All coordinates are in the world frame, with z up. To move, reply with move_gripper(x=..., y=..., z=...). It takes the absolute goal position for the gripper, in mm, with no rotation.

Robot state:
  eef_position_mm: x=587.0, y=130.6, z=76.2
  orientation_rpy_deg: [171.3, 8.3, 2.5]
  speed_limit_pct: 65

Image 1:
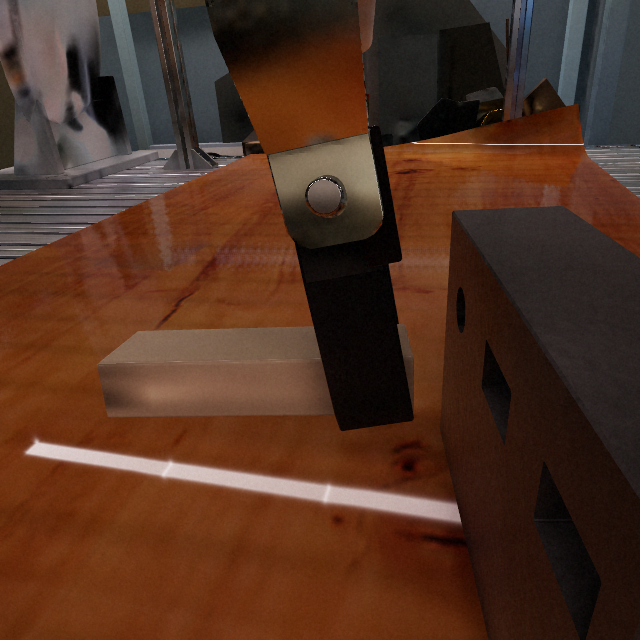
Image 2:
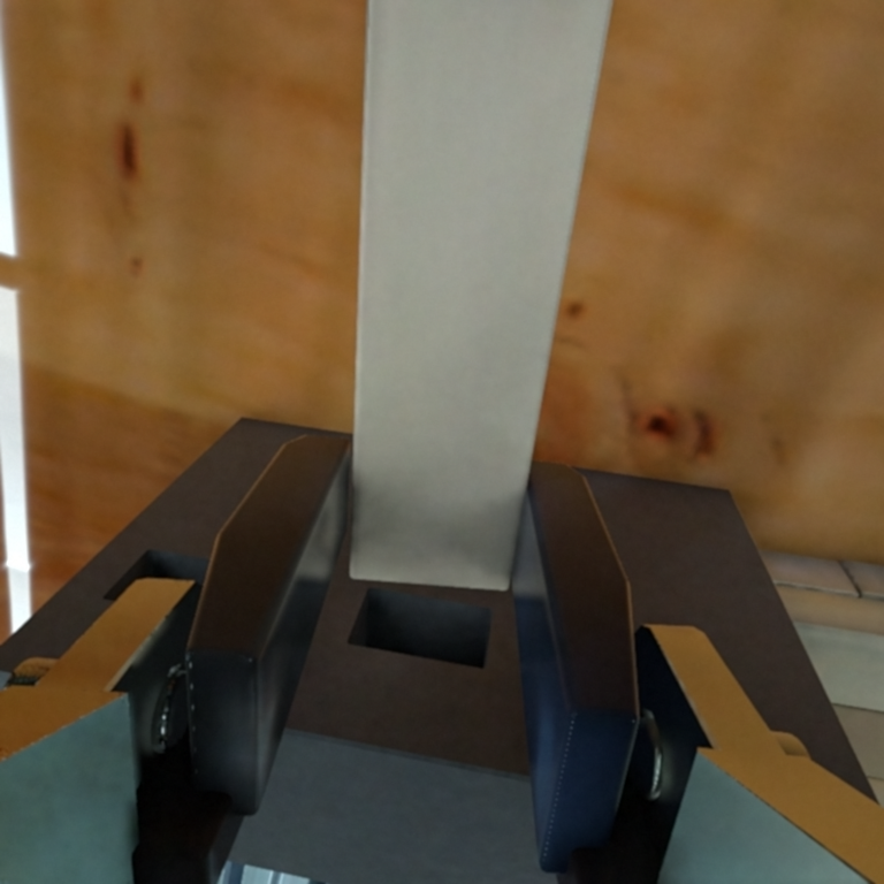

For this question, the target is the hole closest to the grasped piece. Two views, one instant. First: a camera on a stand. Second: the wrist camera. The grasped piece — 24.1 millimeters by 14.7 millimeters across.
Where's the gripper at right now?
x=587.0, y=130.6, z=76.2

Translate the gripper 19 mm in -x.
move_gripper(x=568.0, y=130.6, z=76.2)

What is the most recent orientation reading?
[171.3, 8.3, 2.5]
